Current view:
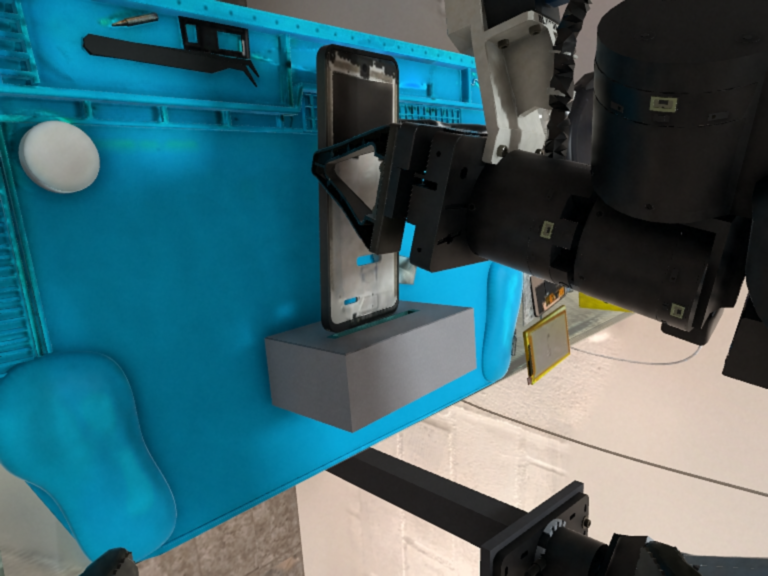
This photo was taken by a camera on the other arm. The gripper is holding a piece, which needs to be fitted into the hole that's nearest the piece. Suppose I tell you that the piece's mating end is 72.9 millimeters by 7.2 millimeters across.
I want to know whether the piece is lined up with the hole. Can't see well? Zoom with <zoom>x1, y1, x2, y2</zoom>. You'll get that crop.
<zoom>130, 0, 530, 400</zoom>
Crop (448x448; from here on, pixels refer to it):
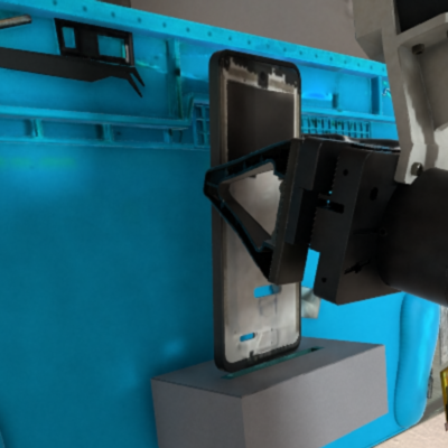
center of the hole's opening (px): [276, 361]
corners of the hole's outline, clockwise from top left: [225, 375], [310, 347], [320, 349], [235, 377]
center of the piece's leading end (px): [261, 361]
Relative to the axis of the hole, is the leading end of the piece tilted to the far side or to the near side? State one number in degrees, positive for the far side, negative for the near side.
1
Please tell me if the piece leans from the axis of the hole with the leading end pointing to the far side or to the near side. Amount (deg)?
1 deg to the far side
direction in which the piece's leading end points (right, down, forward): [0.01, 0.98, 0.19]
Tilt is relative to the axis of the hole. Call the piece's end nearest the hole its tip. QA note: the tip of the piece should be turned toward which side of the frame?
Right
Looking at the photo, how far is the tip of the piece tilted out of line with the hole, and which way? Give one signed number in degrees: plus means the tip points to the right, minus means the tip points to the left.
-4°
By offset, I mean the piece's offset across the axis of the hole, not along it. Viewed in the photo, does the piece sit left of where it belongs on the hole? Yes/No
Yes
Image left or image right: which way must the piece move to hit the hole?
Image right
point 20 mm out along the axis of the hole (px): [273, 328]
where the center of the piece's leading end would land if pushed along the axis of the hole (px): [261, 364]
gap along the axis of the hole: 2 mm
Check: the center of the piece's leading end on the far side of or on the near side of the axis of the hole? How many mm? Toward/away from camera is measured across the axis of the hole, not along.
Hard to tell from this view: somewhere between 10 mm to the near side and 2 mm to the far side. A closer look or another angle would help.
